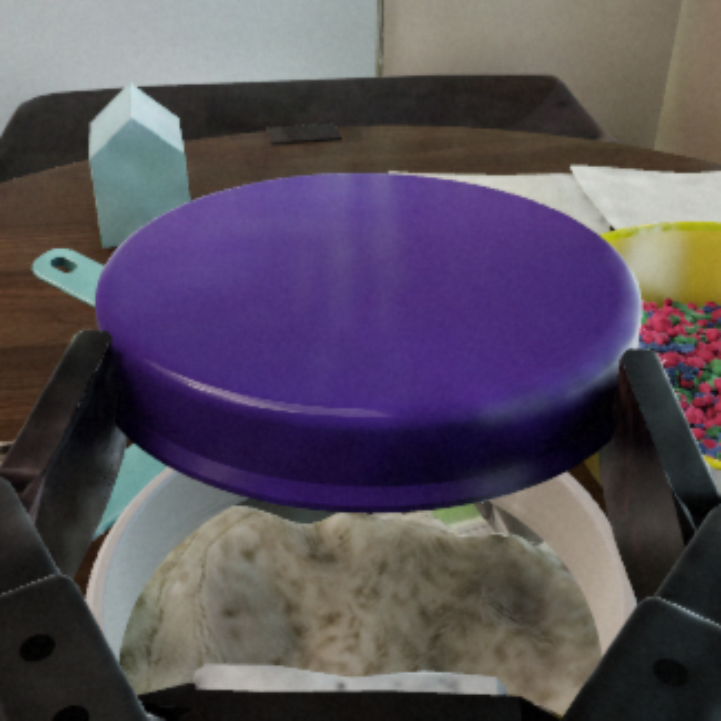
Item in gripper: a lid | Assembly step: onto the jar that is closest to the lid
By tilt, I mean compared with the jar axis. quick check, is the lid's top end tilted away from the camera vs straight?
yes
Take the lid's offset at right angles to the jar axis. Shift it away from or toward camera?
Toward
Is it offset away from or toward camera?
Away
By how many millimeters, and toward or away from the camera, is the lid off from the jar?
32 mm away from the camera.
